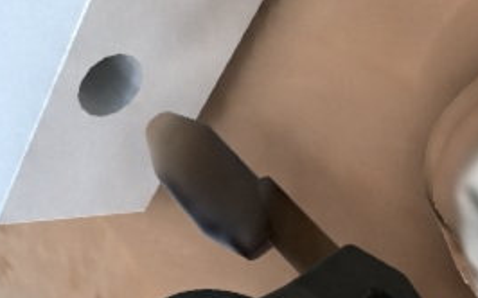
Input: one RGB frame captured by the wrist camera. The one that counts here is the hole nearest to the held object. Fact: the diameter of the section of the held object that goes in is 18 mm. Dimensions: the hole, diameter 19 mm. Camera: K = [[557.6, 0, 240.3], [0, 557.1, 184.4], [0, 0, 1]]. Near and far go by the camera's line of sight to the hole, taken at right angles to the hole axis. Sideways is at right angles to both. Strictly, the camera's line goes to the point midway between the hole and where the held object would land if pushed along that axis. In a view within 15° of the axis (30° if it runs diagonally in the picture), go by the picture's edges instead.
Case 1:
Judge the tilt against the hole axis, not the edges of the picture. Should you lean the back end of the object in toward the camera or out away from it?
toward
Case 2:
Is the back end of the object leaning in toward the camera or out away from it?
away
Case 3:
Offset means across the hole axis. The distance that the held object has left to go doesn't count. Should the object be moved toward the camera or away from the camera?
toward the camera
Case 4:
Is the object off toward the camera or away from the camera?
away from the camera
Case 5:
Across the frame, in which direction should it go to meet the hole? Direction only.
left
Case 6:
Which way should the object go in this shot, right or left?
It should go left.
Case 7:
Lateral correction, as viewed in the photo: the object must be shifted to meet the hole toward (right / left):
Left
